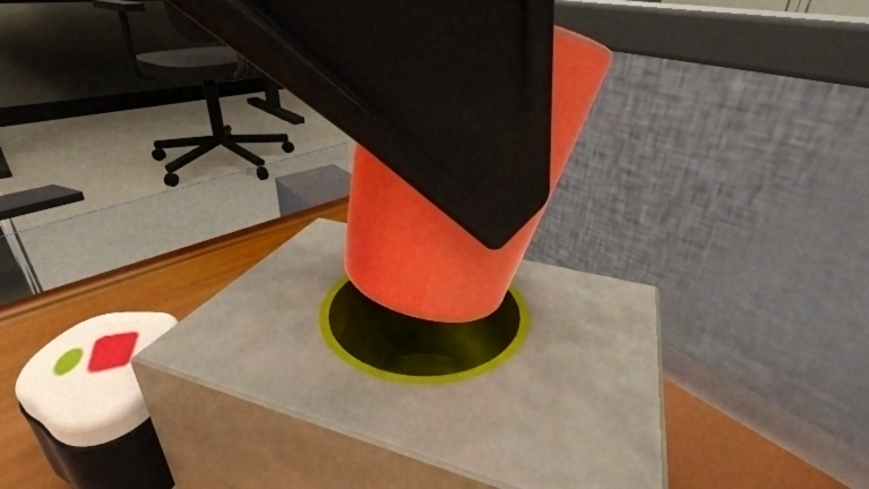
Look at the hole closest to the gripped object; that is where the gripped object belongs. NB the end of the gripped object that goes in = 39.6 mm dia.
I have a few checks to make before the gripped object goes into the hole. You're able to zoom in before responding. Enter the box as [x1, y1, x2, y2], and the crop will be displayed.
[240, 90, 620, 470]
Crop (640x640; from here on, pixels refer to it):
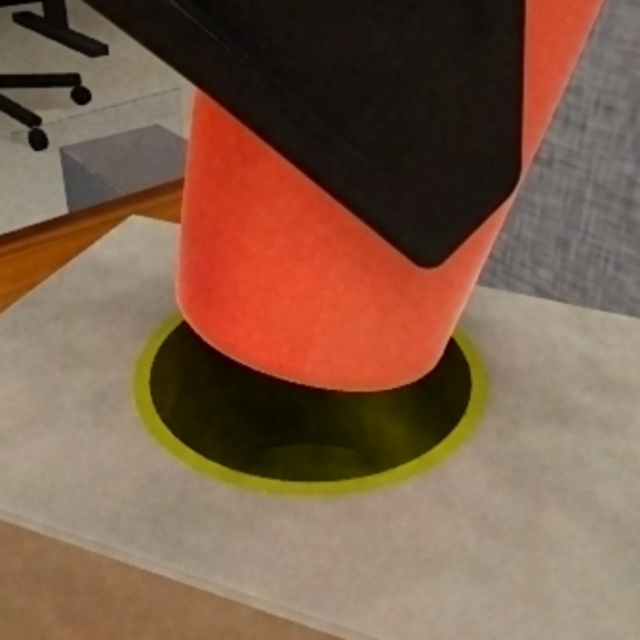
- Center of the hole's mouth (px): (310, 365)
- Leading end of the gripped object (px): (305, 331)
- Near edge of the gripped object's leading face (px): (310, 395)
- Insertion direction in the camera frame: [-0.03, 0.87, 0.49]
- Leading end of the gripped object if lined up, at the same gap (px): (310, 338)
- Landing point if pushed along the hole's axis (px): (305, 357)
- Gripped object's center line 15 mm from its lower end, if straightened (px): (307, 223)
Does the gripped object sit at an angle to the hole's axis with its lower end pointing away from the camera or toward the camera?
Toward
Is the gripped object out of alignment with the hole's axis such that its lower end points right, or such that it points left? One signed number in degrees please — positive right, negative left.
-12.3
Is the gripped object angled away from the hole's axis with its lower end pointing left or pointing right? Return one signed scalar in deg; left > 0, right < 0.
12.3
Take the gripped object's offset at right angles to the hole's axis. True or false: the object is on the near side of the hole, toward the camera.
False
